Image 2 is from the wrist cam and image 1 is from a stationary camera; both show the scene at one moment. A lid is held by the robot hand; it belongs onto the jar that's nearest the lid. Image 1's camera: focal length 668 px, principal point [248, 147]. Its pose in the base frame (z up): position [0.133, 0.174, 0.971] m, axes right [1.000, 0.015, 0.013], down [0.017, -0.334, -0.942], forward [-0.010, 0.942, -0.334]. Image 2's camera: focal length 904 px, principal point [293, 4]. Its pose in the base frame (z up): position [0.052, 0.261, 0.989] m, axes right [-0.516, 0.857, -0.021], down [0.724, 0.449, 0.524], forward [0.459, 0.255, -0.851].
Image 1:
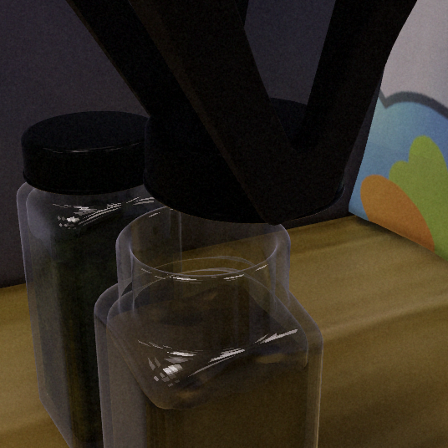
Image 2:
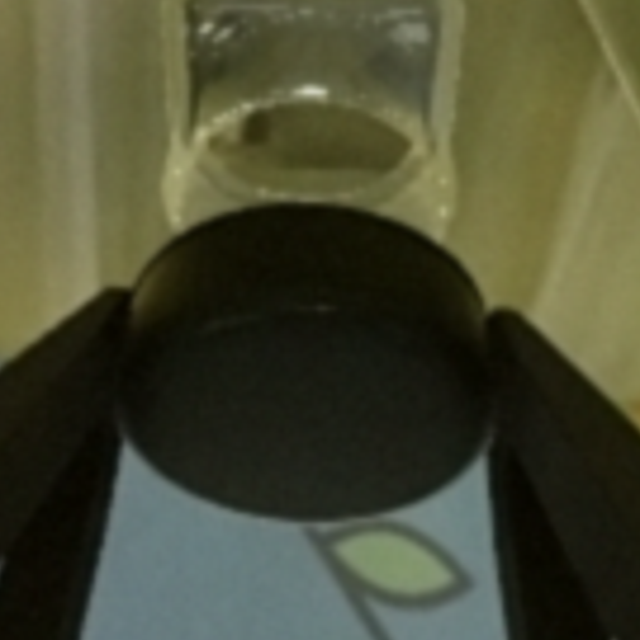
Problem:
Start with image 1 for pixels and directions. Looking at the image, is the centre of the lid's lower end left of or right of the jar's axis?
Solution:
right

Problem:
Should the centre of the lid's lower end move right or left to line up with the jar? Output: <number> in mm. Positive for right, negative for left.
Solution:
-9

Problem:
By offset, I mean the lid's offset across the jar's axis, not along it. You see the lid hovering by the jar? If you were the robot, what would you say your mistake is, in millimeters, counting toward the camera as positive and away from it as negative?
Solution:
-5 mm

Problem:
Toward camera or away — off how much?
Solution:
5 mm away from the camera.

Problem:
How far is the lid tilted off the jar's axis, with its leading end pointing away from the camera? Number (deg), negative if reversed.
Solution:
1

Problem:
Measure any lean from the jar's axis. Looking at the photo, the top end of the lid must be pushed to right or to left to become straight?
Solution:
left
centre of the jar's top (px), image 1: [203, 235]
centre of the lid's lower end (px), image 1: [244, 179]
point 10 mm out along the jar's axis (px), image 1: [203, 192]
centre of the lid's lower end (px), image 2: [306, 327]
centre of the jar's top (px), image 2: [309, 203]
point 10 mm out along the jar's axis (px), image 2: [308, 263]
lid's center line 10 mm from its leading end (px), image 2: [303, 401]
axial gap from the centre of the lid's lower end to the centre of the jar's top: 11 mm
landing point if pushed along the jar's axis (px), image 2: [307, 257]
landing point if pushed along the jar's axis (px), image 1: [243, 225]
